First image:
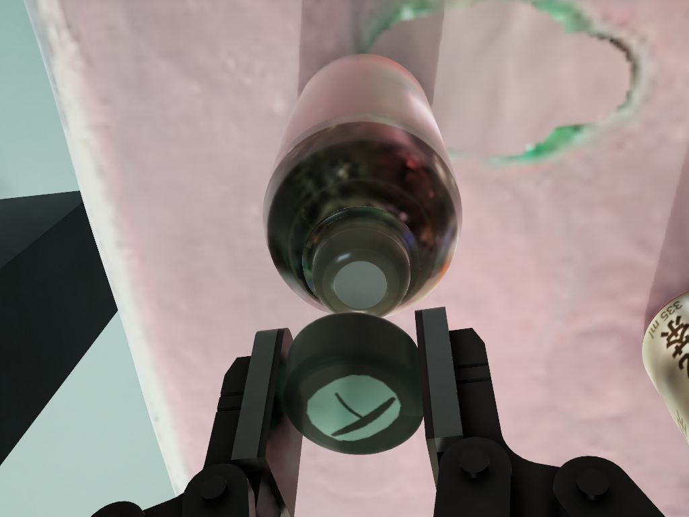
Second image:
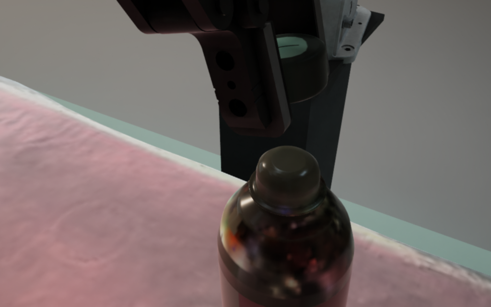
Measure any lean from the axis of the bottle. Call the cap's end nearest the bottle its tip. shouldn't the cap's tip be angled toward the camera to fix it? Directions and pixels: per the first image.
no

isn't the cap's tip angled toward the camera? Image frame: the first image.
yes

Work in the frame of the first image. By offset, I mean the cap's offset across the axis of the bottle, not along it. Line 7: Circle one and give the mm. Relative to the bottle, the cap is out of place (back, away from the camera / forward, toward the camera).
Back, away from the camera, 3.6 mm

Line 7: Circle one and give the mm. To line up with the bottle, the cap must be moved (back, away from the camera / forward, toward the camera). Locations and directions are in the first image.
Forward, toward the camera, 3.6 mm

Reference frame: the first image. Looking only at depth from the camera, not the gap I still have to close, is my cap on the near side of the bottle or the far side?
It's on the far side.
